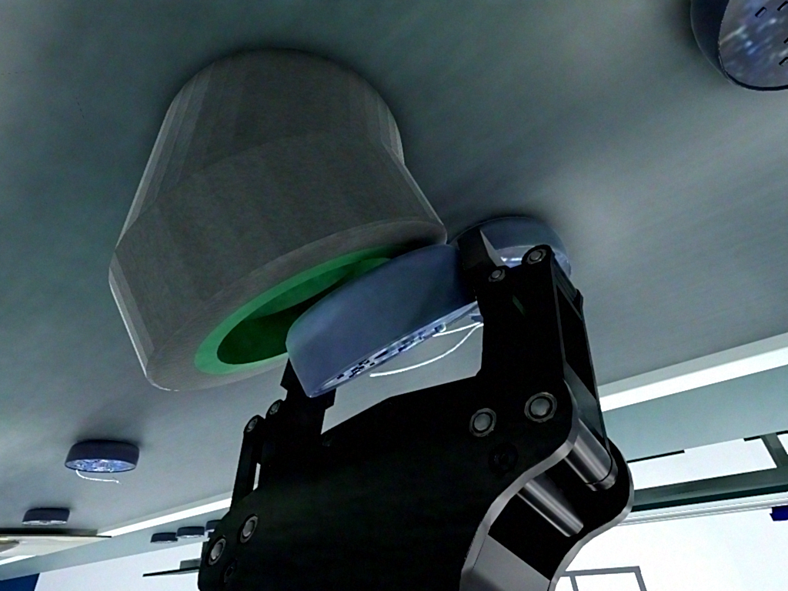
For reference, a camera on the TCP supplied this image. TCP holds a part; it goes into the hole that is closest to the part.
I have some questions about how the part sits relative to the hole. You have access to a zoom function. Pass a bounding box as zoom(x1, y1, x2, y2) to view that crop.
zoom(130, 30, 580, 480)
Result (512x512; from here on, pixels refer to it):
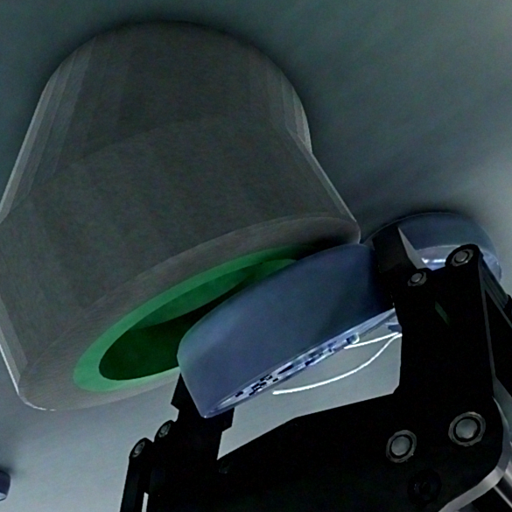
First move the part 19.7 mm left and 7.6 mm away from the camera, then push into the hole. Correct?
Not yet. Swing the part's rear end 3° towards the camera, pivoting on its leading end. Then make that move, and slide it straight in.
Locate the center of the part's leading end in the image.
(274, 299)
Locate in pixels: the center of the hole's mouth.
(211, 323)
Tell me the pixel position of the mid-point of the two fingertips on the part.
(298, 327)
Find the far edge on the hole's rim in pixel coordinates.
(229, 343)
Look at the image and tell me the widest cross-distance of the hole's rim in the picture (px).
232
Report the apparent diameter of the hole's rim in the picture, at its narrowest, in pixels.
65
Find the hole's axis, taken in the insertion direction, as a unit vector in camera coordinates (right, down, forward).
[-0.49, -0.84, 0.23]
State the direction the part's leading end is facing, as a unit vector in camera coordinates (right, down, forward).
[-0.48, -0.86, 0.18]
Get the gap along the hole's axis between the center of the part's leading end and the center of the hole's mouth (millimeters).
4.8
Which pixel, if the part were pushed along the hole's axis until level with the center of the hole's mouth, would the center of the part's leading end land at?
(266, 285)
